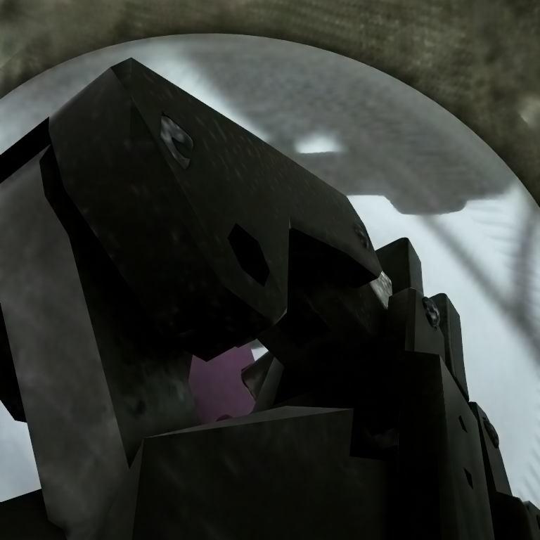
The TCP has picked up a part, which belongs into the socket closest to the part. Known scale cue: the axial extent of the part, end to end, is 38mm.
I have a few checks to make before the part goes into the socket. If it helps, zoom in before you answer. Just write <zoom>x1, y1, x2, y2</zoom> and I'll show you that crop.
<zoom>150, 320, 330, 500</zoom>
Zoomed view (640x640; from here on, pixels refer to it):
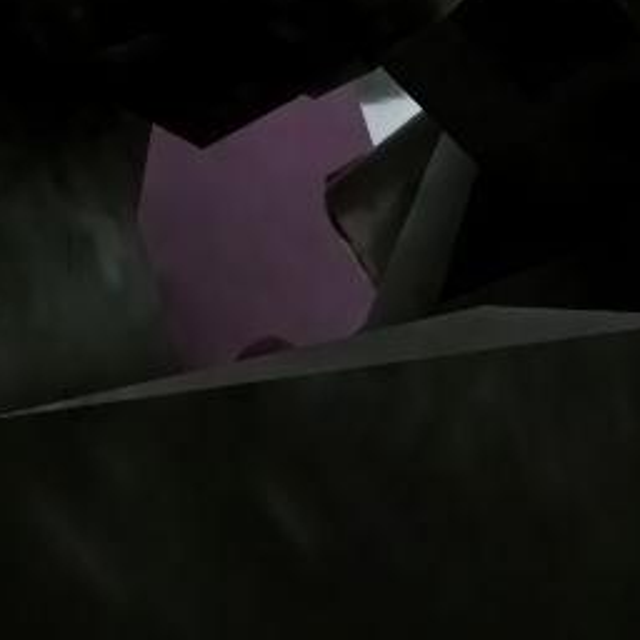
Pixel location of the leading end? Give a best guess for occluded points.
[378, 271]
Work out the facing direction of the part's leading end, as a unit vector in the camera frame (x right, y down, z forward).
[-0.81, 0.58, 0.00]
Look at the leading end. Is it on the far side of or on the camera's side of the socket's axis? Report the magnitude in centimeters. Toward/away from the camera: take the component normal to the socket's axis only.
0.0 cm
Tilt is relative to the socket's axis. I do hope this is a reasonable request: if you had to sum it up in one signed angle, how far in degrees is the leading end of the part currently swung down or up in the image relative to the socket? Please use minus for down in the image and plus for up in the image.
-5°
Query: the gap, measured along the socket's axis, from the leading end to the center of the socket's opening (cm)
1.1 cm
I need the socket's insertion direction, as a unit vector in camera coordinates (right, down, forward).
[-0.80, 0.53, 0.28]
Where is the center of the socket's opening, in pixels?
[310, 448]
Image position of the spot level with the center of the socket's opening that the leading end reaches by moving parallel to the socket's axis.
[254, 345]
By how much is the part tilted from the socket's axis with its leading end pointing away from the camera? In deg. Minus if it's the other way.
-15
